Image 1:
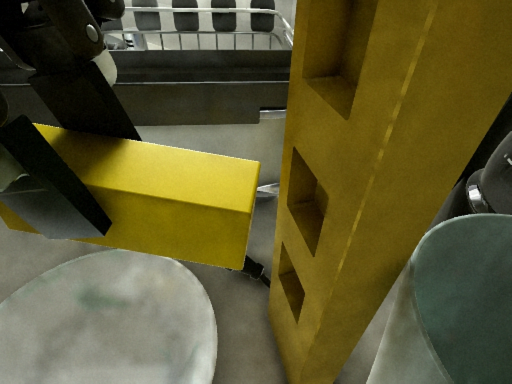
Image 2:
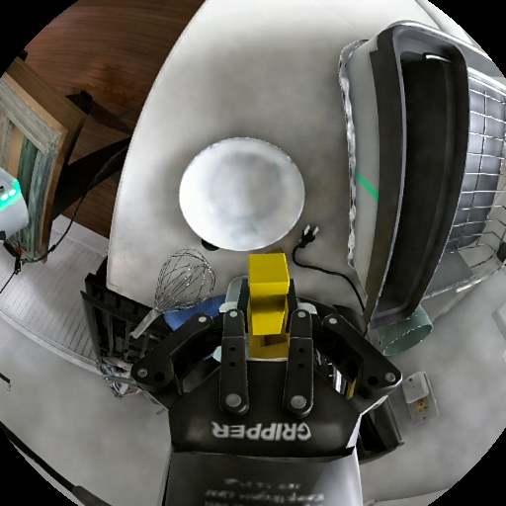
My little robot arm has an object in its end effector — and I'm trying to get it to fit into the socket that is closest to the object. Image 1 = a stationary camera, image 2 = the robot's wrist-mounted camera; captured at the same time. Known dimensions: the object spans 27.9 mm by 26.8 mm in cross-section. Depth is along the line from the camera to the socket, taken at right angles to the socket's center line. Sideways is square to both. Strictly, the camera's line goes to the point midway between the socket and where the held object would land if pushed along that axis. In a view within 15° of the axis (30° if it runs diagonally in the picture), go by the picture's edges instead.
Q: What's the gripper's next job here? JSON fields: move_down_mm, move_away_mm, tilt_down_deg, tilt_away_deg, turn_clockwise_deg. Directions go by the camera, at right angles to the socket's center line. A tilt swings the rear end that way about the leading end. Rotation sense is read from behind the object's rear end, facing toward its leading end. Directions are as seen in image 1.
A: {"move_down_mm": -1.6, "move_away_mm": -1.3, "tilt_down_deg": 20, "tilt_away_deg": -12, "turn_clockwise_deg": 0}
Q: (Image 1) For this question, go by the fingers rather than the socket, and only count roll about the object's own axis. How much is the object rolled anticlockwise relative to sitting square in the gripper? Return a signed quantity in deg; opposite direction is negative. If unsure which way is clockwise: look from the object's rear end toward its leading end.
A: 5
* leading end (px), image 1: (252, 216)
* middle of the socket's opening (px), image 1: (303, 201)
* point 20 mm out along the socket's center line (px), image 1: (248, 211)
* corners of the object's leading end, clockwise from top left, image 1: (261, 160), (252, 216), (242, 272), (251, 215)
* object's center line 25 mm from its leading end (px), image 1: (180, 203)
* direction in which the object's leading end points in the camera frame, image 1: [0.99, 0.17, -0.02]
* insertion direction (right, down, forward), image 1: [0.96, -0.16, 0.21]
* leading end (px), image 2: (265, 322)
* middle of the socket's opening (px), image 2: (272, 332)
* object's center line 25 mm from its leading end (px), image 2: (266, 309)
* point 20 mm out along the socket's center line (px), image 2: (265, 323)
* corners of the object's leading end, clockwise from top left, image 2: (251, 310), (277, 309), (280, 334), (252, 335)
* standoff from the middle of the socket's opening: 19 mm
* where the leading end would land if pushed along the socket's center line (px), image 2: (272, 330)
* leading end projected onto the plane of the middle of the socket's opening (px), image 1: (303, 206)
